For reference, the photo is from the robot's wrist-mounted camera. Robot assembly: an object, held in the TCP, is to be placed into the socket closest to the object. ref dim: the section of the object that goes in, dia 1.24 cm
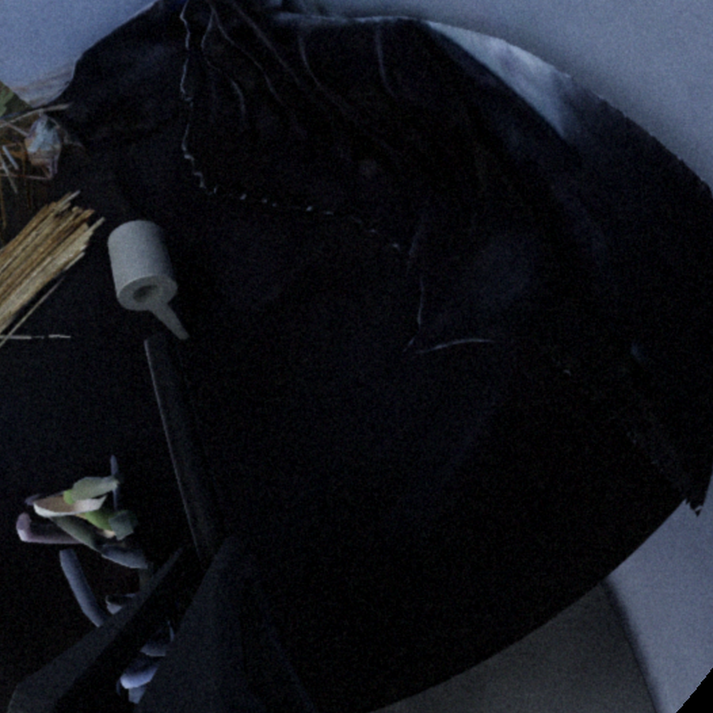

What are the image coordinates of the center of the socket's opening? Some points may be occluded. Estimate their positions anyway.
[147, 294]
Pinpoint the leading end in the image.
[159, 339]
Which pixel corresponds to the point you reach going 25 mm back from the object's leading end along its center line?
[173, 397]
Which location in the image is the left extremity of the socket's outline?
[132, 297]
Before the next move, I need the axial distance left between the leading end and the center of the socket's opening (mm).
21
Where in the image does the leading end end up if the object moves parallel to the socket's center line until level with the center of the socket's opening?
[149, 296]
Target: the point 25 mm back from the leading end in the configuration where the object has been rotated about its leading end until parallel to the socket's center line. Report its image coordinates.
[174, 397]
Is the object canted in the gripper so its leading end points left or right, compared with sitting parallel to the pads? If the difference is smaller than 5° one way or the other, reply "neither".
neither
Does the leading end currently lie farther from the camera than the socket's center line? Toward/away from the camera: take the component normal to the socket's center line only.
yes
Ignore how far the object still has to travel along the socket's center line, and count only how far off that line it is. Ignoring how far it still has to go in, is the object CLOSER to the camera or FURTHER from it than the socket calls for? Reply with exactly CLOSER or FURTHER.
FURTHER
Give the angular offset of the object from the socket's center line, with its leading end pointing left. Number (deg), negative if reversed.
-1
